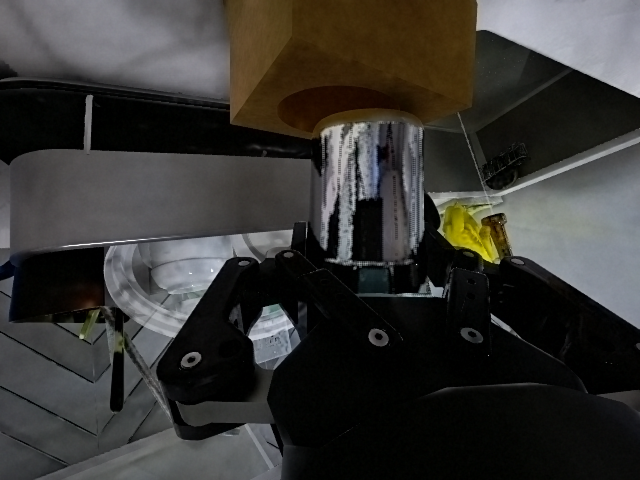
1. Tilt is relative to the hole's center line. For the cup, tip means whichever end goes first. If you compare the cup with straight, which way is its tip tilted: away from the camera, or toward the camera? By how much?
Toward the camera, 4 degrees

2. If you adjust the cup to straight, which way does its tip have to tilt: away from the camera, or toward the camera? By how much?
Away from the camera, 4 degrees

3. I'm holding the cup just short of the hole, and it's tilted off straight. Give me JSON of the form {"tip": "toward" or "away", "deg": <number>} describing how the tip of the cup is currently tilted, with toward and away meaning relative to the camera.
{"tip": "toward", "deg": 4}

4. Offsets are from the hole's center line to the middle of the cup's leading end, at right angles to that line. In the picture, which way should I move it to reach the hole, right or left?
left

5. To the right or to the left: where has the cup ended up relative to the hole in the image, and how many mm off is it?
To the right, 15.6 mm

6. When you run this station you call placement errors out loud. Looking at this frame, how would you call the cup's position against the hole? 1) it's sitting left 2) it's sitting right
2
